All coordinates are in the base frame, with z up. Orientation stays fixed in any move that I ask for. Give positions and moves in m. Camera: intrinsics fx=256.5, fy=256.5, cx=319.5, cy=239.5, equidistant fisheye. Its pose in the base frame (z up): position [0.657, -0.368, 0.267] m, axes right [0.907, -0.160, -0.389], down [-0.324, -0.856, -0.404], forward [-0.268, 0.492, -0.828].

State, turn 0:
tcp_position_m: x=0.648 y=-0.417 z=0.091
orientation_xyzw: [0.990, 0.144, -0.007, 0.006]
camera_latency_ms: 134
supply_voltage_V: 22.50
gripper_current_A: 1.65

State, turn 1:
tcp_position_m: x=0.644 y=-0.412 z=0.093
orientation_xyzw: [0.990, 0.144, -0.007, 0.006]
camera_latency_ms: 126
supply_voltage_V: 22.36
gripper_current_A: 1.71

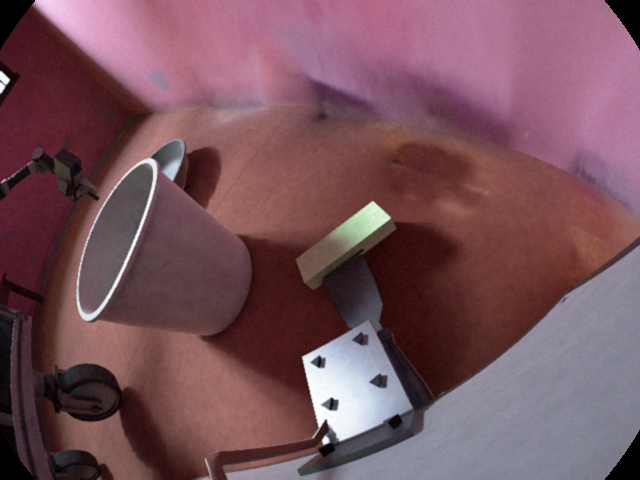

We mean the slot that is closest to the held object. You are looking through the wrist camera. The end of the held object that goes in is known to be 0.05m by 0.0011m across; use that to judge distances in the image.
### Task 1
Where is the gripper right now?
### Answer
x=0.644 y=-0.412 z=0.093
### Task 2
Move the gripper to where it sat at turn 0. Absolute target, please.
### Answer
x=0.648 y=-0.417 z=0.091
